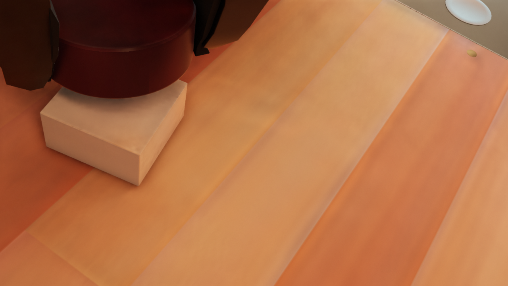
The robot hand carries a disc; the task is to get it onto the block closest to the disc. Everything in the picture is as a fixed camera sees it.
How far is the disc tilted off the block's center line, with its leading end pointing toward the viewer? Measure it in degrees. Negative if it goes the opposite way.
8

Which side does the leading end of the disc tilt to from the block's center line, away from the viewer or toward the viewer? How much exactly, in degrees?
toward, 8°

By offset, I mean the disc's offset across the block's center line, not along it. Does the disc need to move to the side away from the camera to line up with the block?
No

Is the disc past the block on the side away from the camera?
Yes
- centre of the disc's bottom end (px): (117, 52)
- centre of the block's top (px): (117, 96)
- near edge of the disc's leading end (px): (118, 101)
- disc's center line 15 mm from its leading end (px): (114, 3)
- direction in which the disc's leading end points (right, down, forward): [-0.11, 0.71, 0.70]
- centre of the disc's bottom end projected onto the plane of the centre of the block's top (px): (118, 77)
